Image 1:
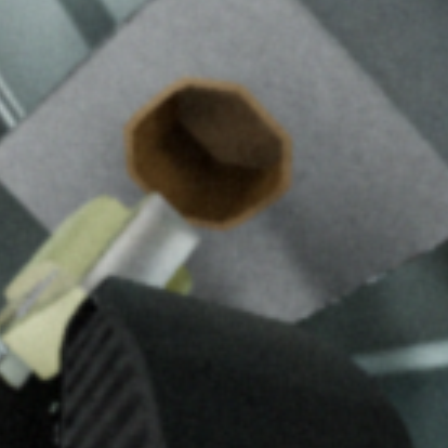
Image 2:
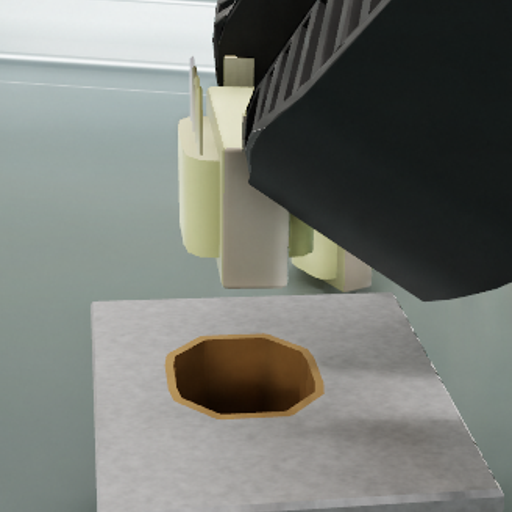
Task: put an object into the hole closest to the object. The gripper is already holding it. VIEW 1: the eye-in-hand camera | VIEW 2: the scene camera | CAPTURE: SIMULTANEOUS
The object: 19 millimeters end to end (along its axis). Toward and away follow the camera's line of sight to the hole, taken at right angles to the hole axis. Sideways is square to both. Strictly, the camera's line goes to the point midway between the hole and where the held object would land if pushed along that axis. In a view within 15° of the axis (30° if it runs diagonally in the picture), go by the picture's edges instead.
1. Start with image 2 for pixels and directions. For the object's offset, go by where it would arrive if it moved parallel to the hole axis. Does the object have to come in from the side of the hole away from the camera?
No
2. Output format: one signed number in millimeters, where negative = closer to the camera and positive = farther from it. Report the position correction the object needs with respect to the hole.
1.5
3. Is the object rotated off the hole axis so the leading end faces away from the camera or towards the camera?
Away
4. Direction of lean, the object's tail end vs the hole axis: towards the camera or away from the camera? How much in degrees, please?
5 deg towards
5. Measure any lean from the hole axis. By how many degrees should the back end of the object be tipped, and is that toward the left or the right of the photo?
2°, toward the left.
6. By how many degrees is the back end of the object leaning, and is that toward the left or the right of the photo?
2°, toward the right.
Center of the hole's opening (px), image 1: (205, 156)
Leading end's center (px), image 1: (135, 242)
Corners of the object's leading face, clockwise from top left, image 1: (73, 247), (157, 187), (204, 236), (116, 290)
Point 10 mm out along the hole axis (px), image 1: (163, 208)
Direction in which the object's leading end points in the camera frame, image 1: [0.51, -0.66, 0.55]
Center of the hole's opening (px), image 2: (243, 373)
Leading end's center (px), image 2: (245, 253)
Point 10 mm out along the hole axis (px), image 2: (242, 289)
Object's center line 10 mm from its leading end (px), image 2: (247, 160)
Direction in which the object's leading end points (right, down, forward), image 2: [-0.09, 0.79, 0.61]
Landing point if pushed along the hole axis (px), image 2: (247, 379)
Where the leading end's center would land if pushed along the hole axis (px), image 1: (198, 164)
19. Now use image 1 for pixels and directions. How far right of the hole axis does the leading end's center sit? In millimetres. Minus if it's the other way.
-0.1
